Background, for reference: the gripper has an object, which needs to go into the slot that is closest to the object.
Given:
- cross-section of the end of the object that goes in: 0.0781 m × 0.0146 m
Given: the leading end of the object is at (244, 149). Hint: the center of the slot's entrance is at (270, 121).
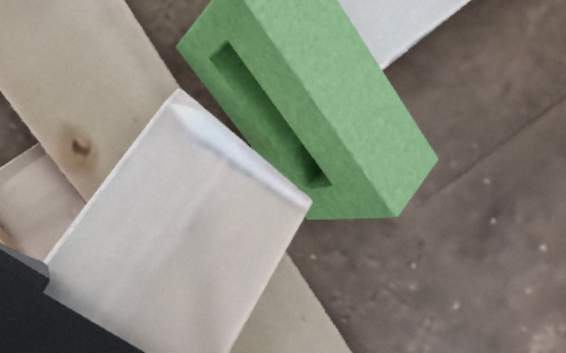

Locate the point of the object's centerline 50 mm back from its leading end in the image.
(183, 245)
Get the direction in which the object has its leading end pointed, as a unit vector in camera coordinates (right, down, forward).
[0.53, -0.80, 0.29]
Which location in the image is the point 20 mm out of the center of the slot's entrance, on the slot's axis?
(243, 147)
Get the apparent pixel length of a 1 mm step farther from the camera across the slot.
1.3
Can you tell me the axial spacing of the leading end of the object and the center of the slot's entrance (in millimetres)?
21.9 mm
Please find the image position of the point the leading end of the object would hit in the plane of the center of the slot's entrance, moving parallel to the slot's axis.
(274, 120)
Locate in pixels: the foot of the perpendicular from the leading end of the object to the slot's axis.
(241, 150)
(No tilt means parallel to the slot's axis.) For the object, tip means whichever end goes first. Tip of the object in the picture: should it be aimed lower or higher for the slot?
lower
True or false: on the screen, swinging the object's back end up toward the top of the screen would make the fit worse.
False
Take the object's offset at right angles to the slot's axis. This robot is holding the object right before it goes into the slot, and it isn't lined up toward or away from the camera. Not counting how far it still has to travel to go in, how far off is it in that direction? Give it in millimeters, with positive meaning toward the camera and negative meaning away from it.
+2.1 mm
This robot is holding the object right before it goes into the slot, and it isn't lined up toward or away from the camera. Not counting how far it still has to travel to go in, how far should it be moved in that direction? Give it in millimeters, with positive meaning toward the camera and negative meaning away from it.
-2.1 mm
